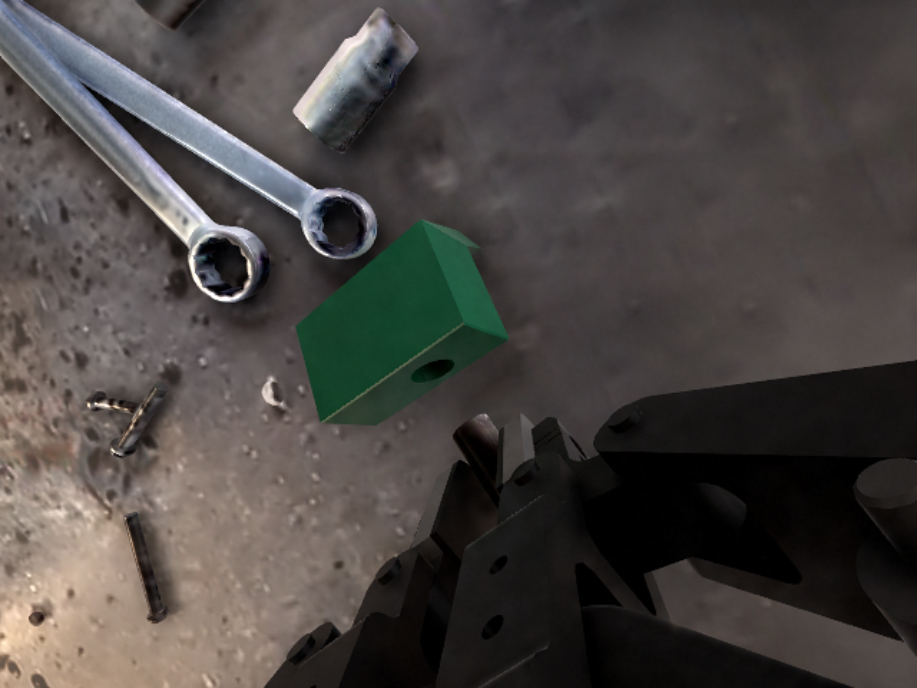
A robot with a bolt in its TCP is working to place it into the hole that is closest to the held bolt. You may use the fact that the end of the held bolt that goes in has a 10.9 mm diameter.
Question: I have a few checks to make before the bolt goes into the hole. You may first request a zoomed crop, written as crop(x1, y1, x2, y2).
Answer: crop(350, 330, 540, 520)
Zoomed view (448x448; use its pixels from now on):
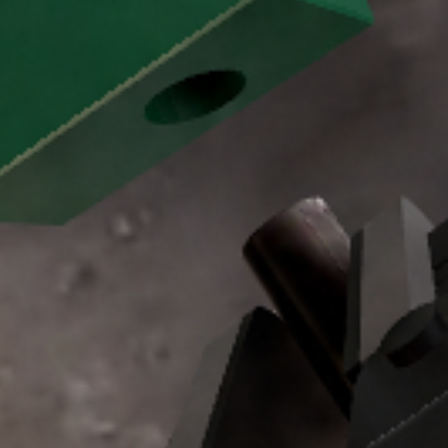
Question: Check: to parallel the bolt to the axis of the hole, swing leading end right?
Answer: Yes
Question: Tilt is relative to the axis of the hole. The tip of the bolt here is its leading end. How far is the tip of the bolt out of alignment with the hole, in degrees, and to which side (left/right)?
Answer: 12 degrees, left
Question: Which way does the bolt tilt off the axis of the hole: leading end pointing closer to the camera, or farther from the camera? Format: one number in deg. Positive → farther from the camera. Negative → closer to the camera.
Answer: 2
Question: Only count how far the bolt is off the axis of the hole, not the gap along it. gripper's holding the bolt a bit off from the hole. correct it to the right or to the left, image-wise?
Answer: to the left
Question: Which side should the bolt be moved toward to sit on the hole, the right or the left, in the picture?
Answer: left
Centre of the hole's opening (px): [195, 97]
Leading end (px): [281, 227]
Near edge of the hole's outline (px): [186, 77]
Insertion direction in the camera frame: [-0.35, -0.84, 0.41]
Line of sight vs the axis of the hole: 68°
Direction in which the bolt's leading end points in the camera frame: [-0.53, -0.73, 0.43]
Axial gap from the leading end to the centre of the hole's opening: 18.2 mm
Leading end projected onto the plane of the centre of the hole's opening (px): [226, 86]
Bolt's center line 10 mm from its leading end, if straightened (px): [314, 312]
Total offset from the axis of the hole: 3.9 mm
